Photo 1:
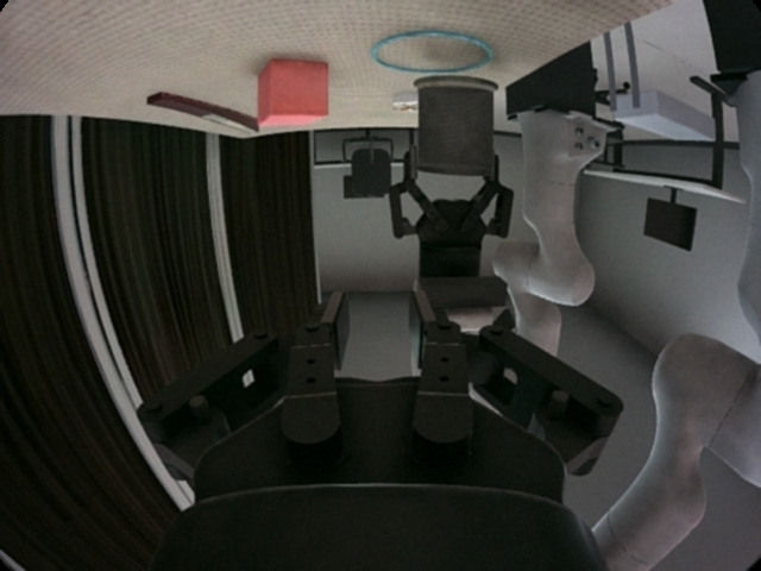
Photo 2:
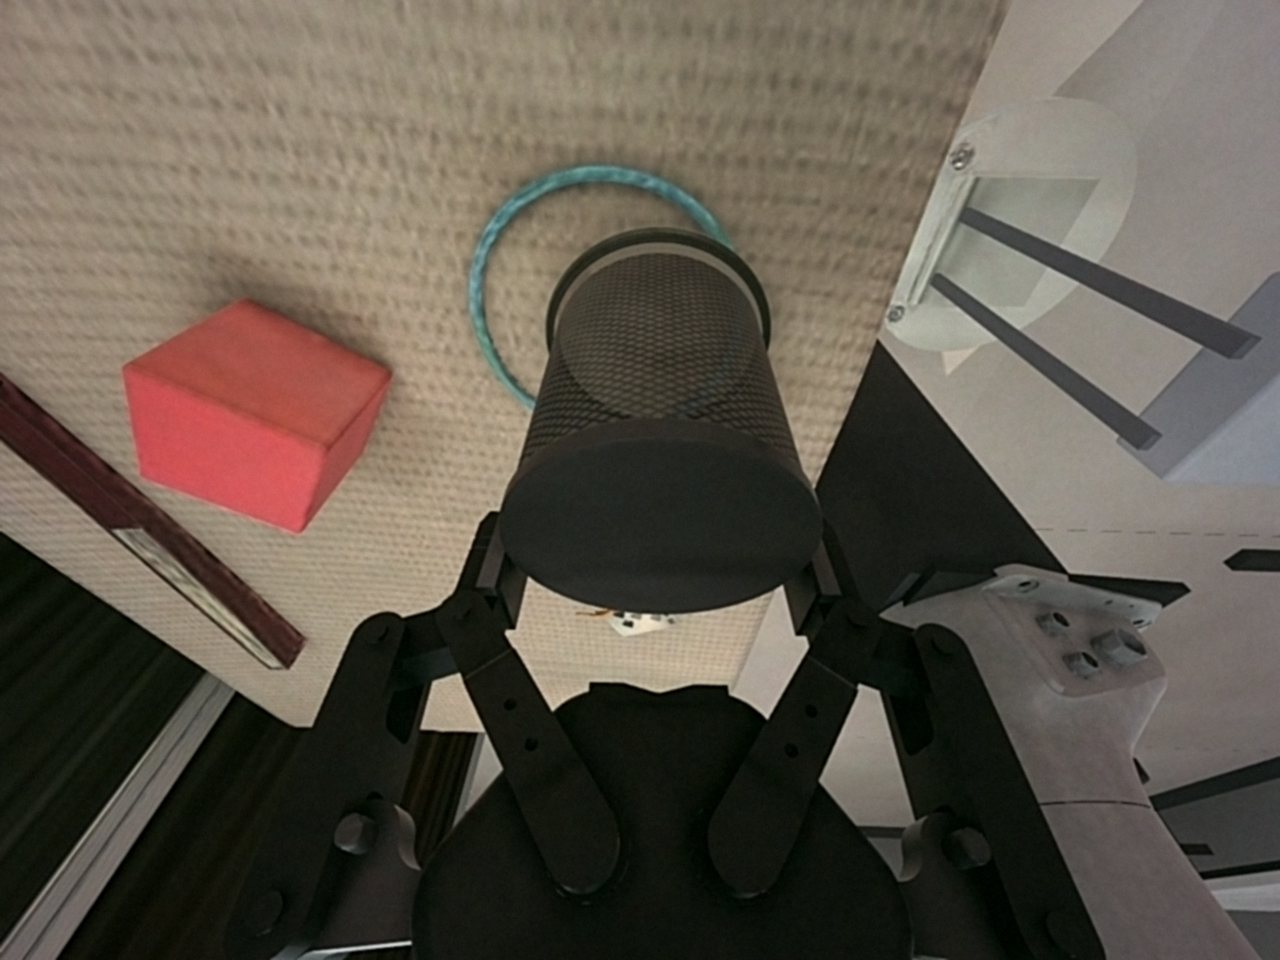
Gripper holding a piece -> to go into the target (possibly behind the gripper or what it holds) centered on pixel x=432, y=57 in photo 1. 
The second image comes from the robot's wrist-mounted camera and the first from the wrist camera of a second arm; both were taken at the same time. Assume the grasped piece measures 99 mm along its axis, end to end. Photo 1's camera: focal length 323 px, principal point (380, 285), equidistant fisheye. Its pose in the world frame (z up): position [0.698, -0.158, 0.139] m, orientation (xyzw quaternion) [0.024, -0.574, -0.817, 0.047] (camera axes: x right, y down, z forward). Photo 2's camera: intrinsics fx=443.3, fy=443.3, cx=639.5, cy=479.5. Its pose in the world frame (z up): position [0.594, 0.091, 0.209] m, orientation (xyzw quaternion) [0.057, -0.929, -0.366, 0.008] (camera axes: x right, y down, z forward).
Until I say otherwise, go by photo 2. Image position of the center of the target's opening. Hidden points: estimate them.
(607, 329)
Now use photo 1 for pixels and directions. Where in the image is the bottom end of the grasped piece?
(455, 82)
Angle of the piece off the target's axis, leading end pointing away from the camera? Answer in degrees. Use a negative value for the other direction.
-6.8
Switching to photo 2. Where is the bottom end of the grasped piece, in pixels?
(657, 342)
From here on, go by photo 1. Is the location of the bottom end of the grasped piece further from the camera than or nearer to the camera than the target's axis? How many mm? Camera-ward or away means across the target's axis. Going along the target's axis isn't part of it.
4.6 mm nearer
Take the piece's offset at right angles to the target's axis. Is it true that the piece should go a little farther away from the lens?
Yes
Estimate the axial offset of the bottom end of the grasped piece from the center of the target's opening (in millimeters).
31.8
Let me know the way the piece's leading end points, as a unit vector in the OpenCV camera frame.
[-0.01, -0.89, -0.45]
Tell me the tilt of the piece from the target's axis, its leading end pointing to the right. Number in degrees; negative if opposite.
+1.4
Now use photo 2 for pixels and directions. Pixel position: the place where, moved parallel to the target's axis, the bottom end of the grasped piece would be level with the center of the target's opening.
(657, 311)
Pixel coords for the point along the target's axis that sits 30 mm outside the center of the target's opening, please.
(602, 360)
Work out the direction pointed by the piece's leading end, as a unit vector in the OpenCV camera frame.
[0.03, -0.76, 0.64]
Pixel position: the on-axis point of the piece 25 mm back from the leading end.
(656, 380)
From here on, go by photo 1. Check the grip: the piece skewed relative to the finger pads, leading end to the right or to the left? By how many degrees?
0.5° right
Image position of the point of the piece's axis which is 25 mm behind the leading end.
(455, 104)
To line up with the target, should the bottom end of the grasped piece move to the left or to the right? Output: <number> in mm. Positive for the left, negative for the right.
+24.6
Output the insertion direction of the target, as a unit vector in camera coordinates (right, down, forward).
[-0.01, -0.94, -0.34]
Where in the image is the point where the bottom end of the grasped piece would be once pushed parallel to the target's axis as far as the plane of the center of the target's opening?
(454, 56)
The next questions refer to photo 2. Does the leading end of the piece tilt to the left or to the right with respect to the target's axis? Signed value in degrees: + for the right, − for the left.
-0.6
